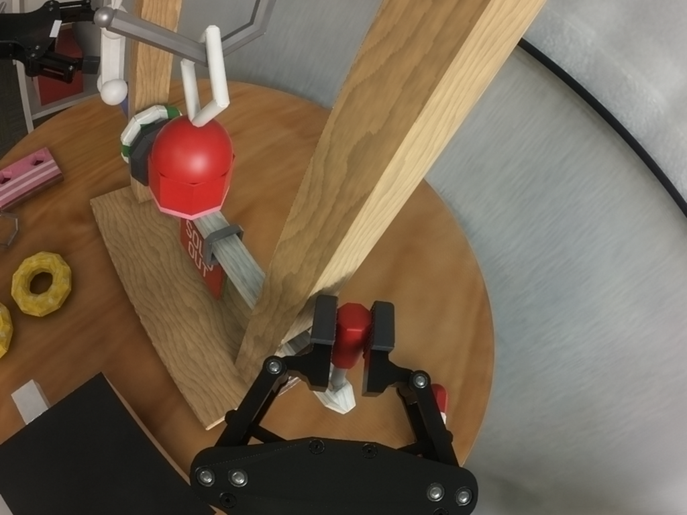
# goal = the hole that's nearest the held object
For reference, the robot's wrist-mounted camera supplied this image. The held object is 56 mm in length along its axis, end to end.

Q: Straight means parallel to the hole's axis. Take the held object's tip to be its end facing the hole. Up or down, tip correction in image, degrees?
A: Up 9°
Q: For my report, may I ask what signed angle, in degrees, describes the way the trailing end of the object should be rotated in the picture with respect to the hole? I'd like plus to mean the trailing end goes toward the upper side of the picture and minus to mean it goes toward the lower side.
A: -9°
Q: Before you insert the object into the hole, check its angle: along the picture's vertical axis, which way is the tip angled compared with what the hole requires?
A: Down
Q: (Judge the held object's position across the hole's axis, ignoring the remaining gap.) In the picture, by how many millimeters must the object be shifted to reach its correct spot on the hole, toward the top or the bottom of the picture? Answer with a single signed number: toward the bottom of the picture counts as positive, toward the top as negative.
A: -1 mm
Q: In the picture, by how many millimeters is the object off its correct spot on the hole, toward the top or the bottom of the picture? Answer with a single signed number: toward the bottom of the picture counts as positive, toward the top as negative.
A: +1 mm
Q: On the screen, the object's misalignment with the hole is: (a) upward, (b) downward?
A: (b) downward
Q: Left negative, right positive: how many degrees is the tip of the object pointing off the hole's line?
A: 13°
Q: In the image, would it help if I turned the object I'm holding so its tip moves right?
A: No
